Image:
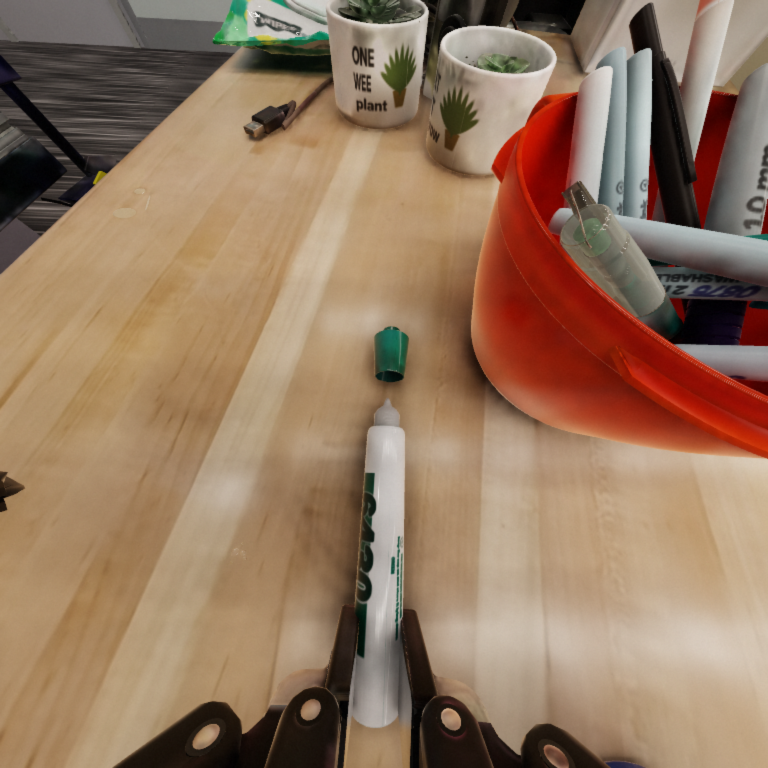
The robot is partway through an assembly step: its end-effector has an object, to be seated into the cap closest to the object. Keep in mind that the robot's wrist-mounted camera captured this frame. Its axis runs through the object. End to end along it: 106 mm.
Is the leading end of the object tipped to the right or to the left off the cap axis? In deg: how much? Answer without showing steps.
0°
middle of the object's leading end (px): (387, 398)
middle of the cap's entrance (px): (389, 376)
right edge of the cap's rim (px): (403, 377)
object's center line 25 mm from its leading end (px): (385, 451)
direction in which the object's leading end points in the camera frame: [0.05, -0.93, 0.36]
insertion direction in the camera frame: [0.05, -0.93, 0.37]
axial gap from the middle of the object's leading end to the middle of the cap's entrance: 12 mm
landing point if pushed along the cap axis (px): (388, 376)
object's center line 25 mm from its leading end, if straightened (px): (385, 451)
